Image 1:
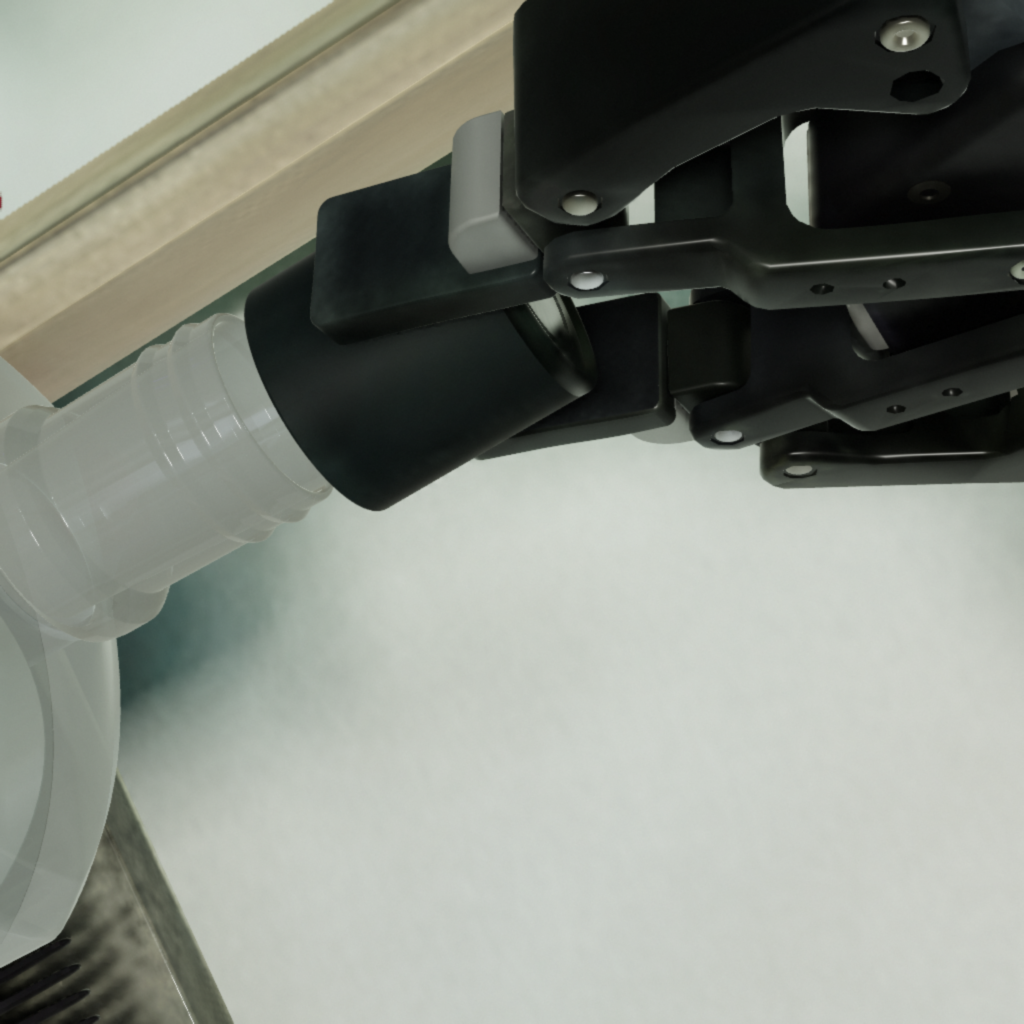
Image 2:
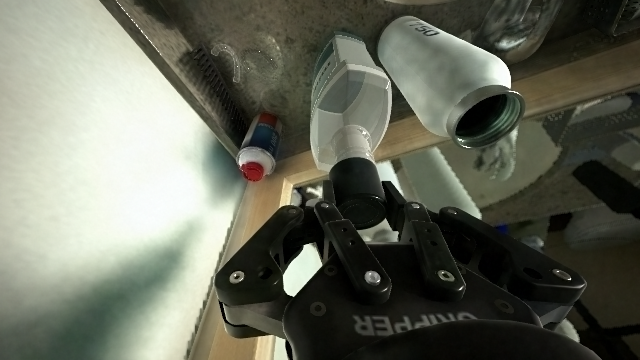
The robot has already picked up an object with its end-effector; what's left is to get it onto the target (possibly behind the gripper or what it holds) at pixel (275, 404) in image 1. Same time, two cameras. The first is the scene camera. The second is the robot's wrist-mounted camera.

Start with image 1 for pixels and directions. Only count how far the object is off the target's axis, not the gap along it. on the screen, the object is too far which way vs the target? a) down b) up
a
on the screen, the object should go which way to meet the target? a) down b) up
b
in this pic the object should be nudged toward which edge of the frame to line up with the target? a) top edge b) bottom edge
a
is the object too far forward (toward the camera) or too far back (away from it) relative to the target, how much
too far back, 2 mm
